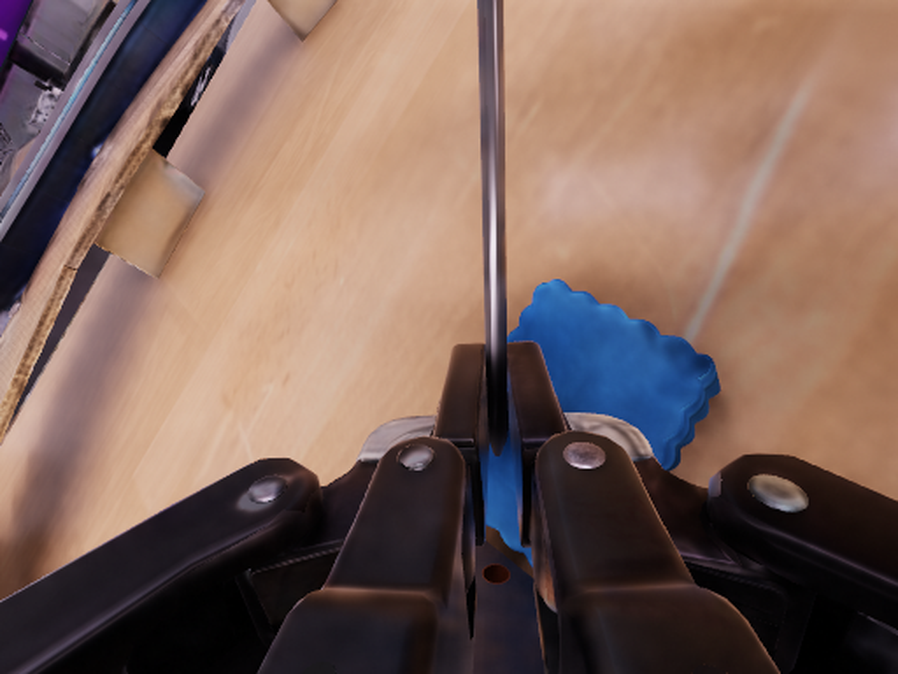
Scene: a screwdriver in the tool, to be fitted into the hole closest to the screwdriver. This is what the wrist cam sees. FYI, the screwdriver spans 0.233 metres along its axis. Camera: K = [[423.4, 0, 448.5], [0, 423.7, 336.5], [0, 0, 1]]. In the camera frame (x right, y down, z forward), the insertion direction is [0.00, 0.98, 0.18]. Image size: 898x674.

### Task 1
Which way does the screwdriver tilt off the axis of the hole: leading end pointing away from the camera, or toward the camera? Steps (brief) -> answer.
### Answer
If it were straight, the screwdriver would be seen about 64° from end-on
It's seen about 59° from end-on
Its tail end leans 64 - 59 = 5° toward the camera, so its leading end points away from the camera
Final answer: away
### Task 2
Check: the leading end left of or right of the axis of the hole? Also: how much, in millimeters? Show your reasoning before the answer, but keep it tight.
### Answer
Leading end at [497, 454], hole at [496, 573]
Gap along the axis ≈ 31.8 mm
Pushed straight in, it lands at [495, 579]
Its miss has a component of 0.8 px left
Scale that way ≈ 4.23 px/mm
Offset = 0.8 / 4.23 = 0.2 mm
Final answer: 0.2 mm left
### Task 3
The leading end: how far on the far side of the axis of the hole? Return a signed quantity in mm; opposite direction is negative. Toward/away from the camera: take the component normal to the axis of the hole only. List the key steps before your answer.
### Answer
Leading end at [497, 454], hole at [496, 573]
Gap along the axis ≈ 31.8 mm
Pushed straight in, it lands at [495, 579]
Its miss has a component of 6.2 px toward the camera
Scale that way ≈ 3.06 px/mm
Offset = 6.2 / 3.06 = 2.0 mm
Final answer: -2.0
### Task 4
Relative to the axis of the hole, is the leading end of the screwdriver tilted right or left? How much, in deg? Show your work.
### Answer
Leading end at [497, 454]
50 mm back along its center line: [489, 222]
If it were straight, that would be at [502, 223]
The difference has a component of 13.1 px left
At about 5.1 px/mm, that's 13.1 / 5.1 = 2.6 mm
Its tail end leans asin(2.6 / 50) = 3° that way, so its leading end points right
Final answer: 3 degrees right
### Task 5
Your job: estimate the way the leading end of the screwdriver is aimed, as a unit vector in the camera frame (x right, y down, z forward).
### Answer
[0.06, 0.96, 0.26]
